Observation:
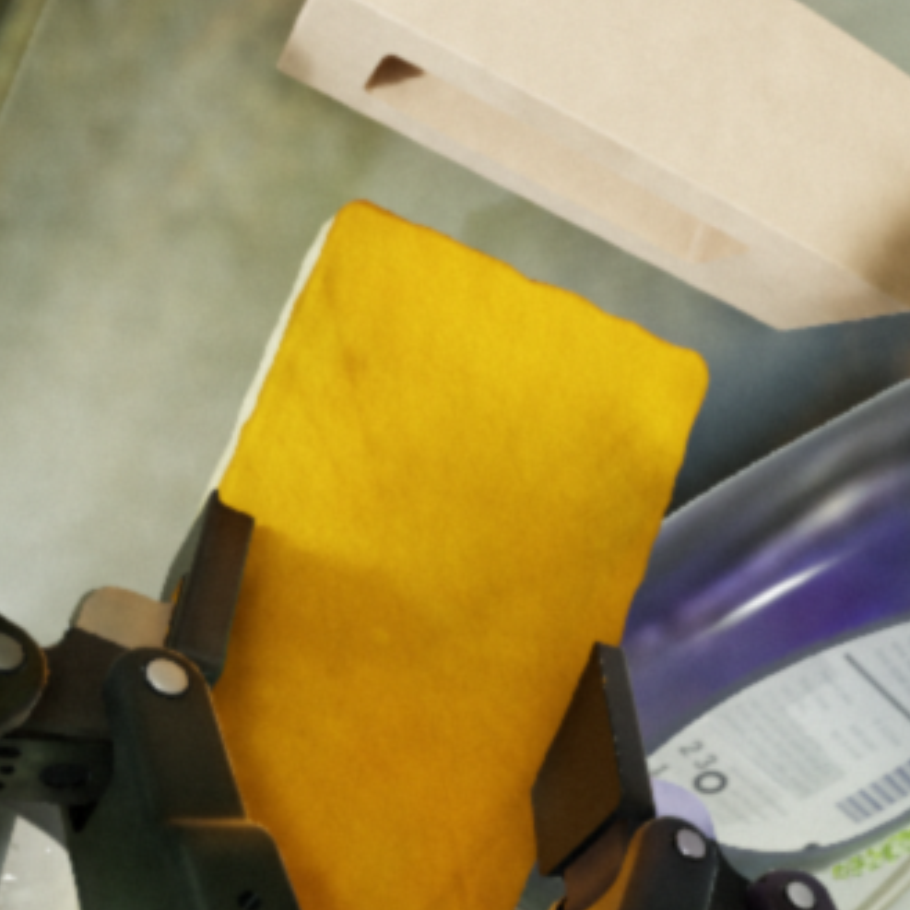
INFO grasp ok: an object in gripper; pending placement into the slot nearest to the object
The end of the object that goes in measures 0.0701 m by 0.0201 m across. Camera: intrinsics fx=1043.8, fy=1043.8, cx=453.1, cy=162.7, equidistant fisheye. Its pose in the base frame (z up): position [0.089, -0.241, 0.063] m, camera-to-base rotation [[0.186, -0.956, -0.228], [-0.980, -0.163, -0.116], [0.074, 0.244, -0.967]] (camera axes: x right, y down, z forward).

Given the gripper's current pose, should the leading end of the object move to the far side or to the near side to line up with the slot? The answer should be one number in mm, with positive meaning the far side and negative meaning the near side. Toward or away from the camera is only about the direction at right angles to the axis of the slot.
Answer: -2.0
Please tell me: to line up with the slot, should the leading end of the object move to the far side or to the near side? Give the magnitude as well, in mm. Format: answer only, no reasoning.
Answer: 2.0 mm to the near side
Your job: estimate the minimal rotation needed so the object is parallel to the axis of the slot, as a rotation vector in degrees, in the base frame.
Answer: [-1, -1, -1]
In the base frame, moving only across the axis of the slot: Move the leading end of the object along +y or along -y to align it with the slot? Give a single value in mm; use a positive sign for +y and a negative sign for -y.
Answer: 2.6
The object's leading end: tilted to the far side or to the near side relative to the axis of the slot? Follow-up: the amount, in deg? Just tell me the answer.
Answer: 1° to the far side
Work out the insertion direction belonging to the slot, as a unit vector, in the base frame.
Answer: [0.82, -0.27, -0.50]
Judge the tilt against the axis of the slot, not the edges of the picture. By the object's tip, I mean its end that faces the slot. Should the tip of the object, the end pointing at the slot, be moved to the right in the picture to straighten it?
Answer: Yes
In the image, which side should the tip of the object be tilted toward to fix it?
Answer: Right
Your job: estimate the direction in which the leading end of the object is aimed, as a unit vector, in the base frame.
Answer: [0.82, -0.25, -0.52]
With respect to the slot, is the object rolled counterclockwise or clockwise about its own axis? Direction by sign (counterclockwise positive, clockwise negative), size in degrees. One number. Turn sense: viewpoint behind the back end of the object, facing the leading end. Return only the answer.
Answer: -2
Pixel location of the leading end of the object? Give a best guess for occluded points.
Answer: (525, 284)
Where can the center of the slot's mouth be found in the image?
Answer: (557, 168)
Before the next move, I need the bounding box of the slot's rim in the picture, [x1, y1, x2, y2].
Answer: [358, 50, 755, 265]
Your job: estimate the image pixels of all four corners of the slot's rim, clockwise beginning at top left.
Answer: (388, 50), (755, 249), (693, 265), (358, 89)
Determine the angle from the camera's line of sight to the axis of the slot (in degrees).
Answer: 69
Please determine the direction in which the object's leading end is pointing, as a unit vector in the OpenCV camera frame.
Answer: [0.35, -0.87, 0.34]
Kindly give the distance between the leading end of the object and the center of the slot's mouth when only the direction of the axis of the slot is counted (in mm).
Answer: 20.5
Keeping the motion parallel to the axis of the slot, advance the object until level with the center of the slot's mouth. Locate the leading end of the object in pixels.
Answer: (568, 178)
